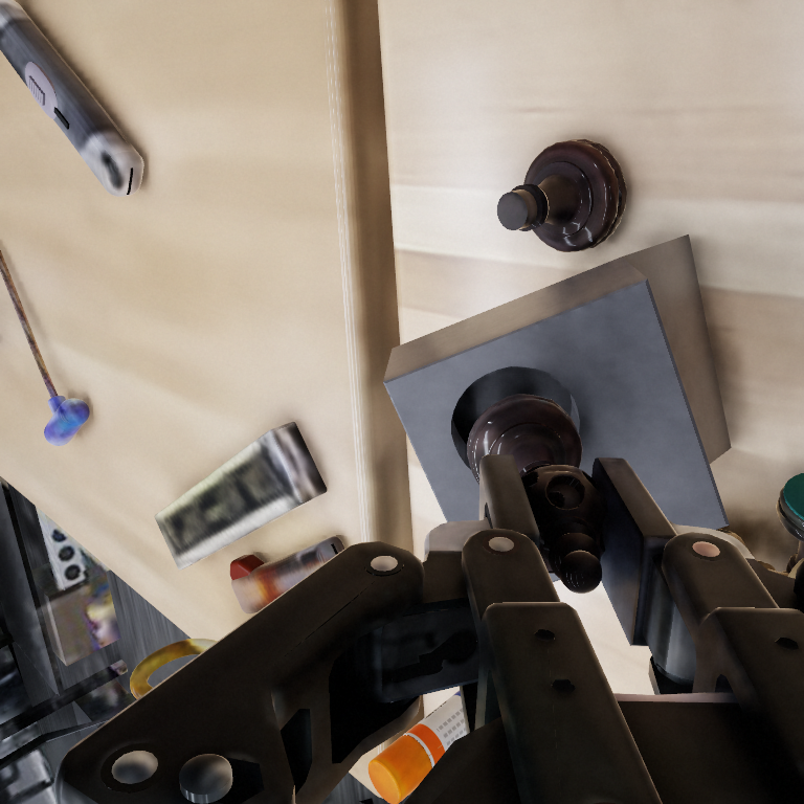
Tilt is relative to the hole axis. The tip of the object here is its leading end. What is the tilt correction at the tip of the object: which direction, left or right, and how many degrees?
Right, 6°

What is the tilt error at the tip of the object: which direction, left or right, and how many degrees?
Left, 6°

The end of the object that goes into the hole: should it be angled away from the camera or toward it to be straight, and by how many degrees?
Toward the camera, 2°

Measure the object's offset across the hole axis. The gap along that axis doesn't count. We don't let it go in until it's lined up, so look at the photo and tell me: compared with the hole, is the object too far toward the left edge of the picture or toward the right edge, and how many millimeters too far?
Toward the right edge, 0.7 mm

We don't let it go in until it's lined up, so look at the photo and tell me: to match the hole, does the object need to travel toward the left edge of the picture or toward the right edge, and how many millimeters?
Toward the left edge, 0.7 mm

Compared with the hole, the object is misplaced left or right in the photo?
Right

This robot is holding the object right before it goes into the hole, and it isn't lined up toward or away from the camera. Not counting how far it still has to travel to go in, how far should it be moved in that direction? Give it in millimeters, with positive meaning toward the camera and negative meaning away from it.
+3.4 mm

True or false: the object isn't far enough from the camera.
False

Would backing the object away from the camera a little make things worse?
Yes
